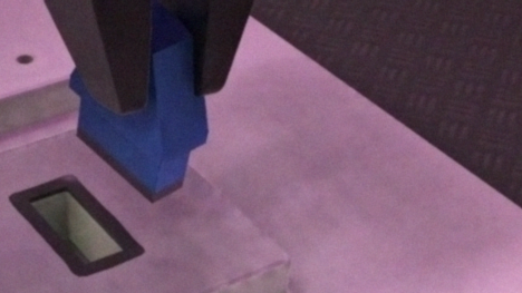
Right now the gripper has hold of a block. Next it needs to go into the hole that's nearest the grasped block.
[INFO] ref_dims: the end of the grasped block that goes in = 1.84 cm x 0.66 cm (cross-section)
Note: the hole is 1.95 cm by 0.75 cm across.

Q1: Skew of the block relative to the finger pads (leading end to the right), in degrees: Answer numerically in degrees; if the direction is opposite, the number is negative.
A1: 1
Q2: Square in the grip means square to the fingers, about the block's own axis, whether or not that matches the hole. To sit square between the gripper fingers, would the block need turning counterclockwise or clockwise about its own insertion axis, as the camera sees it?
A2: Clockwise
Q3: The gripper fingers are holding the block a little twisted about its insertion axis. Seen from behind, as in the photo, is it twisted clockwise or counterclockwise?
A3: Counterclockwise
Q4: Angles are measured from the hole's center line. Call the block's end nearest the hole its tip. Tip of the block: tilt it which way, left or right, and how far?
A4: 7° to the right
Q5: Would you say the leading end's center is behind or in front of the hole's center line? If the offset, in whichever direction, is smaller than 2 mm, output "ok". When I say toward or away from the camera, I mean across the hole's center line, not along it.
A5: behind
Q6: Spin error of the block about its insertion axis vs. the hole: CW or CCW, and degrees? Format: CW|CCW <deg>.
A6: CCW 11
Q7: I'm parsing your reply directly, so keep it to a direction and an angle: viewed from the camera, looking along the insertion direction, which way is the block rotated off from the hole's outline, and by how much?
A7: counterclockwise 11°
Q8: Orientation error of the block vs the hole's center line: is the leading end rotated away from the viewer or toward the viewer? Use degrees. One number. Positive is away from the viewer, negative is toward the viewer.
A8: 8
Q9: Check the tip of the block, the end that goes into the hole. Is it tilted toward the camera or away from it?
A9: Away from it
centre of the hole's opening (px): (75, 223)
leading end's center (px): (128, 161)
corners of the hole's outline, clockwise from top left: (26, 199), (66, 185), (127, 249), (84, 264)
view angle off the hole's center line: 52°
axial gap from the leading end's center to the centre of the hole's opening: 0.82 cm
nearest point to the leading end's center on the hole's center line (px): (73, 181)
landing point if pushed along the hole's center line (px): (128, 202)
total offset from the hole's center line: 1.01 cm
